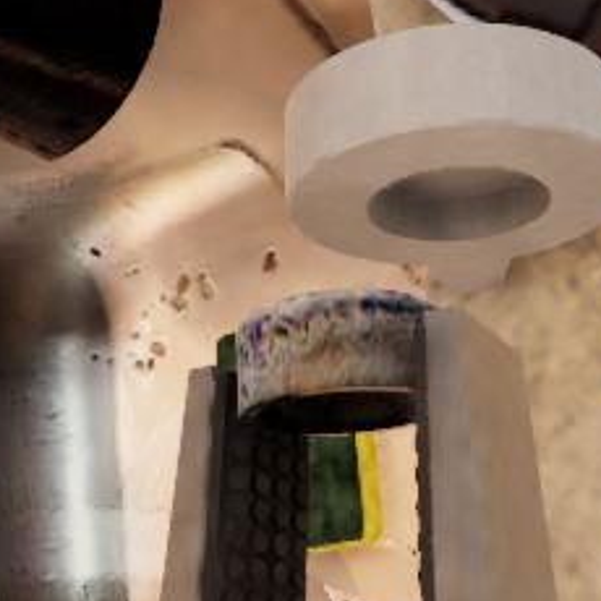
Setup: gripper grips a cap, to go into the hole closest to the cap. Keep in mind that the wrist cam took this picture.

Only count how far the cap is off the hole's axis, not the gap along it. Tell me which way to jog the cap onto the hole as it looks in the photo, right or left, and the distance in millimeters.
Right, 18.8 millimeters
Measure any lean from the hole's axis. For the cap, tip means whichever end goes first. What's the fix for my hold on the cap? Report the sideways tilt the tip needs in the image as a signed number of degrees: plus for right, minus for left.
2°
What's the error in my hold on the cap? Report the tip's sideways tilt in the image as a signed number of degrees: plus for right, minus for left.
-2°
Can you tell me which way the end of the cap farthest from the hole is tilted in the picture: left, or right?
Right
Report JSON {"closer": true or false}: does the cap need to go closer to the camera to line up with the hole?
{"closer": false}
